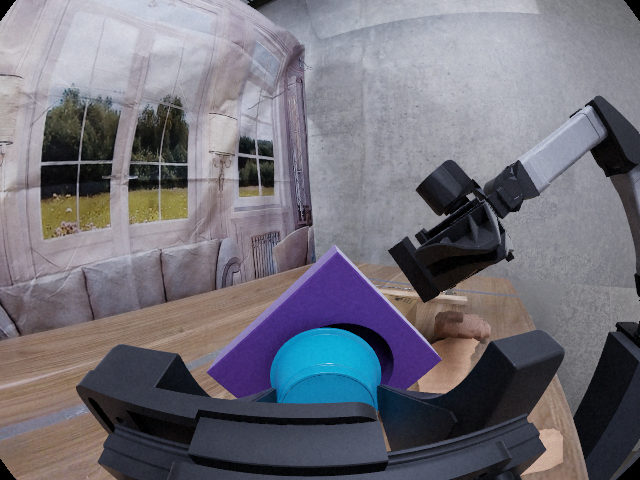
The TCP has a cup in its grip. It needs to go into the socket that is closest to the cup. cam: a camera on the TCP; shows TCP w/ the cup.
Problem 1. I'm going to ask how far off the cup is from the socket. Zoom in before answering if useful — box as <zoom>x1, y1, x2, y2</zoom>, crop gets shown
<zoom>210, 230, 430, 450</zoom>
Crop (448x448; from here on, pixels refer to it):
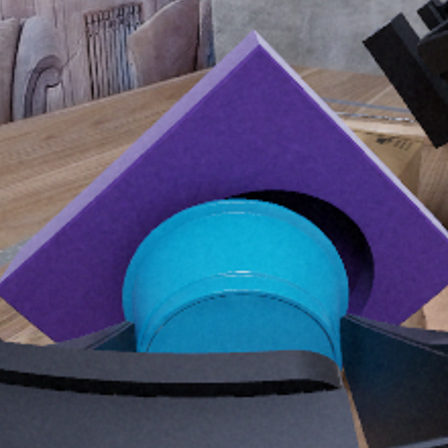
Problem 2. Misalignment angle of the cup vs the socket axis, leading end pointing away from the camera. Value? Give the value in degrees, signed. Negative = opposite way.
+7
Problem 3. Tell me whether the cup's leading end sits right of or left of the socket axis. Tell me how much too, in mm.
Left, 11.1 mm
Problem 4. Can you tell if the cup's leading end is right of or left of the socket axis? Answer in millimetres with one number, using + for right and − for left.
-11.1
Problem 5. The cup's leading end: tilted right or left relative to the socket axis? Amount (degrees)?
Left, 1°
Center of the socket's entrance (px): (267, 286)
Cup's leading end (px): (235, 302)
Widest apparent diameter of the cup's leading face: 223 px
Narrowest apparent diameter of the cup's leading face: 188 px
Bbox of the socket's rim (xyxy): [158, 189, 374, 363]
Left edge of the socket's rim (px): (158, 292)
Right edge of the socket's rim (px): (374, 273)
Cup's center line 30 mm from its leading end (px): (238, 350)
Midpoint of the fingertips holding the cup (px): (233, 332)
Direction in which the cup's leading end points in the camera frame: [-0.01, 0.01, 1.00]
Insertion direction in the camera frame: [0.00, -0.11, 0.99]
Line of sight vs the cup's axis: 29°
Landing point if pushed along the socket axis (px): (235, 287)
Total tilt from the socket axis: 7°
